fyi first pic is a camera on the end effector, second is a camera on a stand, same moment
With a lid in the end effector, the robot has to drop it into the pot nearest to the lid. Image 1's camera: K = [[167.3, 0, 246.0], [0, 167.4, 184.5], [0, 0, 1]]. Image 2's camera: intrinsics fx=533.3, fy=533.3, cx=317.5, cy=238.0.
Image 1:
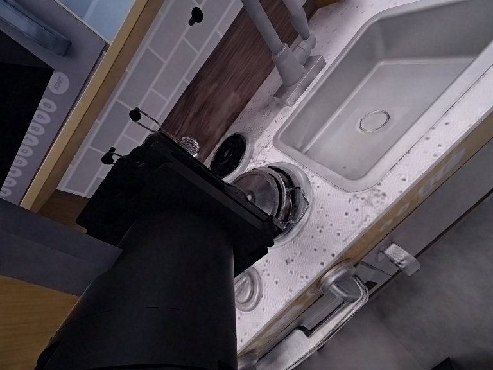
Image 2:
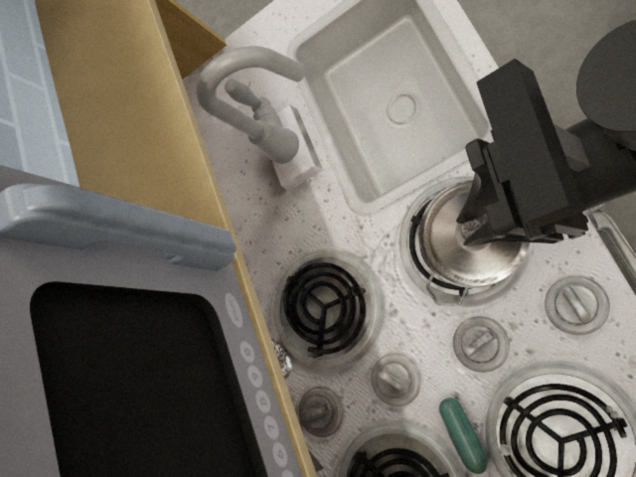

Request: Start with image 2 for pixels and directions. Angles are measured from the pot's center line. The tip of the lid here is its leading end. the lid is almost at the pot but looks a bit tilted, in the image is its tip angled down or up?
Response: its tip is angled down.

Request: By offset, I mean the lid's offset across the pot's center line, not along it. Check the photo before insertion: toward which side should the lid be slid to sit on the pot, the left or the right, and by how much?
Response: The left, 3.8 mm

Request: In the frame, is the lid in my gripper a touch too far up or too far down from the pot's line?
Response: down

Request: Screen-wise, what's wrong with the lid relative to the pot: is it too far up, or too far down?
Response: It's too far down on the screen.

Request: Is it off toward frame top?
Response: No

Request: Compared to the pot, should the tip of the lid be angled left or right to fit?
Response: Right.

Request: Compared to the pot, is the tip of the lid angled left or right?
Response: Left.

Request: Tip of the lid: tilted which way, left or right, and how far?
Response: 2° to the left
